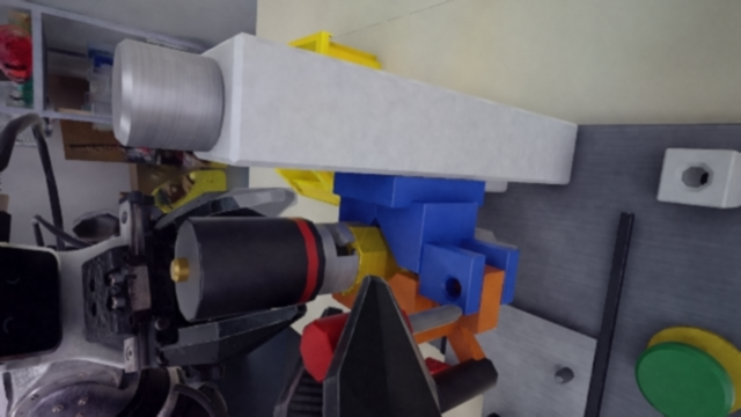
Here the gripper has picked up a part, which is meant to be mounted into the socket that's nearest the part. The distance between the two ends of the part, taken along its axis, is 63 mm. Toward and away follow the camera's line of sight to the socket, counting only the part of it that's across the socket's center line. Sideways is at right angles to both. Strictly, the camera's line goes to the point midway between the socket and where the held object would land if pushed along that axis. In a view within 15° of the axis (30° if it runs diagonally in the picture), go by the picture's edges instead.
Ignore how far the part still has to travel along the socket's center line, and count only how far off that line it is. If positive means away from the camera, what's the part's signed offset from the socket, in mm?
-1.9 mm
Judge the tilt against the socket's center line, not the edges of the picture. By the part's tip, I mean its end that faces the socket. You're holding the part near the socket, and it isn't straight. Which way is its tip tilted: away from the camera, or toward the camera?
away
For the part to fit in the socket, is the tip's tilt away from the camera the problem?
Yes
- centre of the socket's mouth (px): (451, 288)
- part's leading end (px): (459, 310)
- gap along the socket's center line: 1.1 mm
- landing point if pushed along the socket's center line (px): (461, 310)
